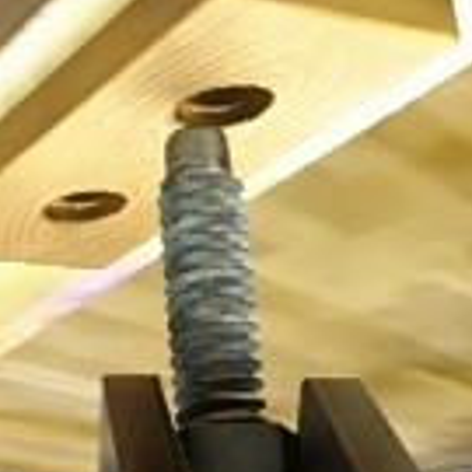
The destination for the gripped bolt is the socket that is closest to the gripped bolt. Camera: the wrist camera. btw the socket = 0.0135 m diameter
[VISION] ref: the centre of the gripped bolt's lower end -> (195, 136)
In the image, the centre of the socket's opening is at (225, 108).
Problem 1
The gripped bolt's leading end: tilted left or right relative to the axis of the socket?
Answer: Right
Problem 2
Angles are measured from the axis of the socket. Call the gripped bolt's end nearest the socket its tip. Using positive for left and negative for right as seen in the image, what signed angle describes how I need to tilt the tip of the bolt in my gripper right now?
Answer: 3°
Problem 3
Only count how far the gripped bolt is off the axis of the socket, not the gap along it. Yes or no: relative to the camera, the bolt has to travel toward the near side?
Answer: No
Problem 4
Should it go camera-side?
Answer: No.
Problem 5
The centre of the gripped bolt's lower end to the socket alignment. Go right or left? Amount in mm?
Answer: Right, 4.4 mm
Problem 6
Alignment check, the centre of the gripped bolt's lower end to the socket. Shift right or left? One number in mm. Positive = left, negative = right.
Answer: -4.4
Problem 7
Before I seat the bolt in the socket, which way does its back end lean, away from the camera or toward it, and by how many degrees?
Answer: Toward the camera, by 3 degrees.
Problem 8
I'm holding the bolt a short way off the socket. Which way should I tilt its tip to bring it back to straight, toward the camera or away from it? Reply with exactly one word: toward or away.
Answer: toward
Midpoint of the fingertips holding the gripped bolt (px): (226, 450)
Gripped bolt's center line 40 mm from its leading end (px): (221, 428)
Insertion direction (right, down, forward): [-0.09, -0.94, 0.32]
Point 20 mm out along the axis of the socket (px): (247, 244)
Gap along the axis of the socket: 5.9 mm
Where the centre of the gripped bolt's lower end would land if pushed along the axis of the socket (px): (189, 97)
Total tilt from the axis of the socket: 5°
